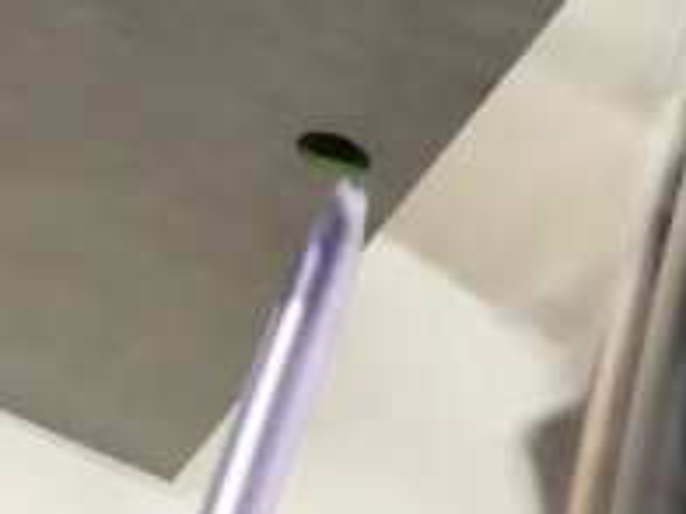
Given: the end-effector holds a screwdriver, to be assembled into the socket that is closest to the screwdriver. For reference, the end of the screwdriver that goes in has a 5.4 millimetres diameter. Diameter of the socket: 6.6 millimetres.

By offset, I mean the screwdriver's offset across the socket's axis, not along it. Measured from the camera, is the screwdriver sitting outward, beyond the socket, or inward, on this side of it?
Inward
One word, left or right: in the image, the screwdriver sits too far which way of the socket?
right
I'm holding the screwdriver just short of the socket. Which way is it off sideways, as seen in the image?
Right.
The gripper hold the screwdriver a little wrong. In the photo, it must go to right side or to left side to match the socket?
Left side
